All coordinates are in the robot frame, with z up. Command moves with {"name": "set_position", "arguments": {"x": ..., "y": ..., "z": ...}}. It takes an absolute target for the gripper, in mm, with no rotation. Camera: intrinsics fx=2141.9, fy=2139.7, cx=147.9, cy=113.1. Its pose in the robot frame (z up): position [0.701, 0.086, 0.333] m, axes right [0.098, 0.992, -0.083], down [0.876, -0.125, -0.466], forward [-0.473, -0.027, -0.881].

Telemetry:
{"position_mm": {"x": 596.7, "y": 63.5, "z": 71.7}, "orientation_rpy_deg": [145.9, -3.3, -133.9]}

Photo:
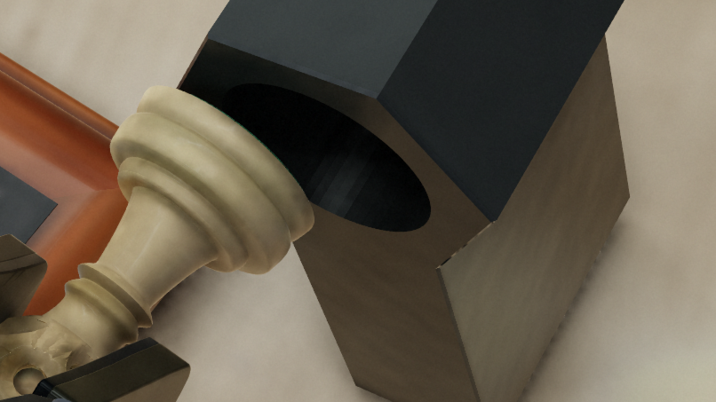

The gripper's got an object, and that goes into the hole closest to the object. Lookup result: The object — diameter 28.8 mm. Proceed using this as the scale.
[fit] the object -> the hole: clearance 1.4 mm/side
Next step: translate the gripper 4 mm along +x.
{"name": "set_position", "arguments": {"x": 600.7, "y": 63.5, "z": 71.7}}
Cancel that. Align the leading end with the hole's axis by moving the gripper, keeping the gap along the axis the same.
{"name": "set_position", "arguments": {"x": 603.8, "y": 73.0, "z": 74.2}}
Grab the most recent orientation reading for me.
[145.9, -3.3, -133.9]
